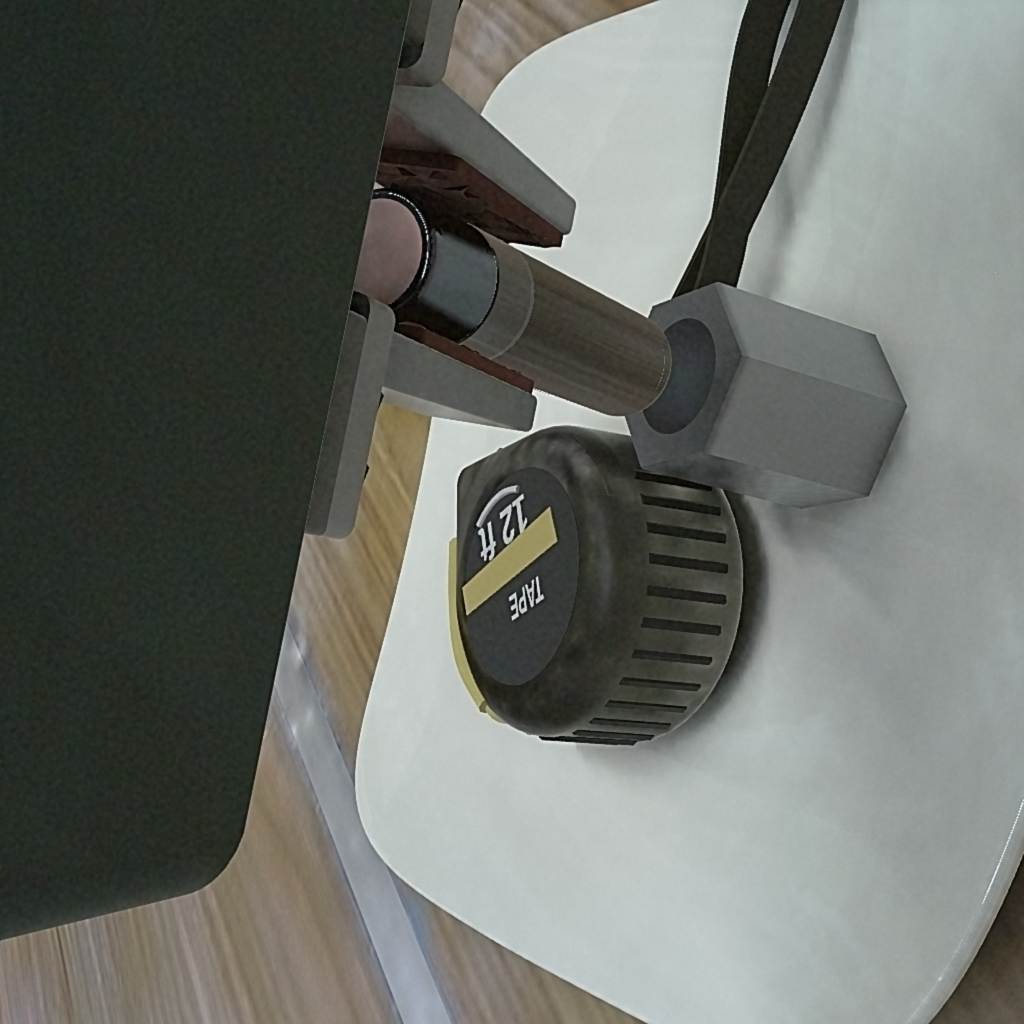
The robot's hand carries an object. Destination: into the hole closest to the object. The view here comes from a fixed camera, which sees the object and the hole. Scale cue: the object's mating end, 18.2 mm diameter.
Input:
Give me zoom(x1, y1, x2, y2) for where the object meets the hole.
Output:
zoom(270, 210, 820, 760)
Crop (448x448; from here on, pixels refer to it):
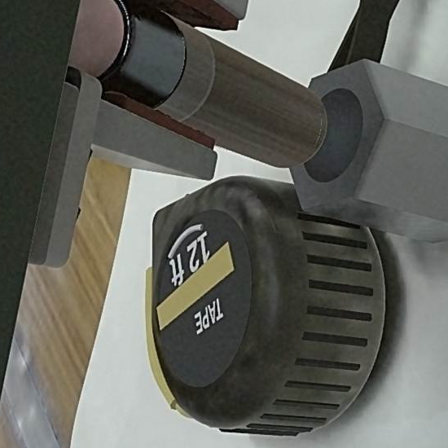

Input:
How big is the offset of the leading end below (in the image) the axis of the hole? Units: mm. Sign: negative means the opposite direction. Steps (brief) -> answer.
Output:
Leading end at [290, 127], hole at [331, 135]
Gap along the axis ≈ 11.0 mm
Pushed straight in, it lands at [330, 138]
Its miss has a component of 3.8 px down in the image
Scale that way ≈ 4.65 px/mm
Offset = 3.8 / 4.65 = 0.8 mm
So: 0.8

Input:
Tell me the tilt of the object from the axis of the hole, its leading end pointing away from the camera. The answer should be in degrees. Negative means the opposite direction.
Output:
28
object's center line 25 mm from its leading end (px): [234, 102]
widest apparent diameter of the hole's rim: 97 px
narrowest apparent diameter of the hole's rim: 56 px
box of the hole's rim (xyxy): [301, 88, 363, 182]
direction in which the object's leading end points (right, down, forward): [0.49, 0.12, 0.86]
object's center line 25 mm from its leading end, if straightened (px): [191, 98]
